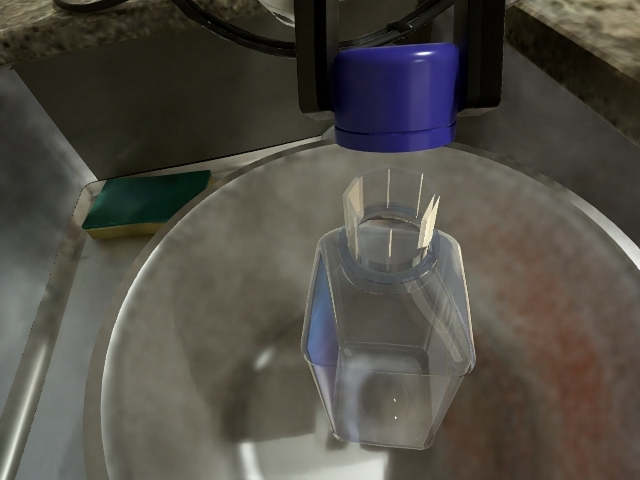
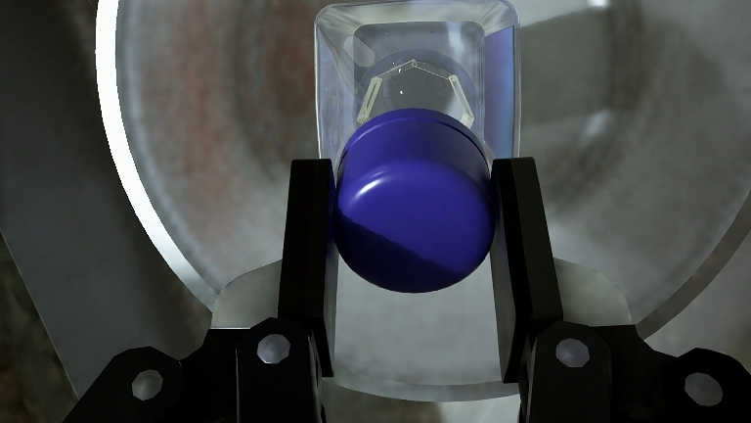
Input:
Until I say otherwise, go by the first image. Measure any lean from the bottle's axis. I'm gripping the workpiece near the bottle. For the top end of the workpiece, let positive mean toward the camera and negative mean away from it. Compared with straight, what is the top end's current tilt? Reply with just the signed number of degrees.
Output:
-23

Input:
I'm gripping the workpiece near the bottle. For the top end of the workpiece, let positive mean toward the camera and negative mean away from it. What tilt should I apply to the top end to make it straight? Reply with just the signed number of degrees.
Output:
23

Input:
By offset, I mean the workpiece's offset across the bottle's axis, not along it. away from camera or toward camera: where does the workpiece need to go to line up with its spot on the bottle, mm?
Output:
toward camera, 11 mm

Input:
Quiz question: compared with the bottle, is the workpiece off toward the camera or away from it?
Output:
Away from it

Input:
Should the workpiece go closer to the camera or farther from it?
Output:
Closer
